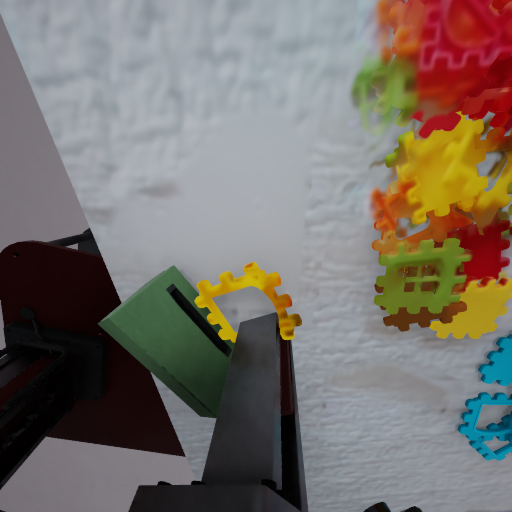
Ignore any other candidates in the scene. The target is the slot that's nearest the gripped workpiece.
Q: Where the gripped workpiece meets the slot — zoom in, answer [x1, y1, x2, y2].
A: [100, 220, 310, 430]
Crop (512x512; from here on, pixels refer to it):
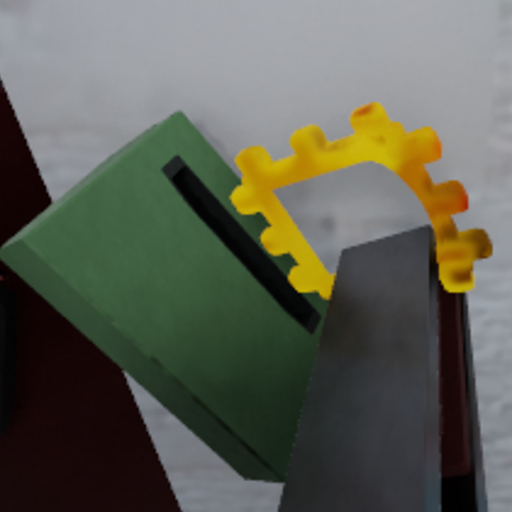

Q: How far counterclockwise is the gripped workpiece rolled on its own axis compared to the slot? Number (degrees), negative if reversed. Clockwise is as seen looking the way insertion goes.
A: 1

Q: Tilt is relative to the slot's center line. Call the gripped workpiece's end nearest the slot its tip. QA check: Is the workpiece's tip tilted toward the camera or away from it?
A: The tip is tilted 12° toward the camera.

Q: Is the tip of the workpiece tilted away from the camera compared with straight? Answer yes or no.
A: no

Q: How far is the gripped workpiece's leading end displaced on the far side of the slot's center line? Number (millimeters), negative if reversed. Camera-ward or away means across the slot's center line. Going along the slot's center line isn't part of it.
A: 0

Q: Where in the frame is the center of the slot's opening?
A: [246, 250]

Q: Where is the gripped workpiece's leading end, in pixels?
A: [266, 243]

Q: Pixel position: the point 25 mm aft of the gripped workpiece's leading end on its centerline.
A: [349, 222]

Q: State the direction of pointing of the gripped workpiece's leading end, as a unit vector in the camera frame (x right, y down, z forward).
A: [-0.88, 0.32, 0.36]

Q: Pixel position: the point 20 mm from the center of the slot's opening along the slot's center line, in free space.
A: [298, 235]

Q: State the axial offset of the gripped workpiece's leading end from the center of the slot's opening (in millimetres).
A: 9

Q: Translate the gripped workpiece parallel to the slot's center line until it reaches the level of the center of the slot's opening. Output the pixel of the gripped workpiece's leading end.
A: [245, 249]
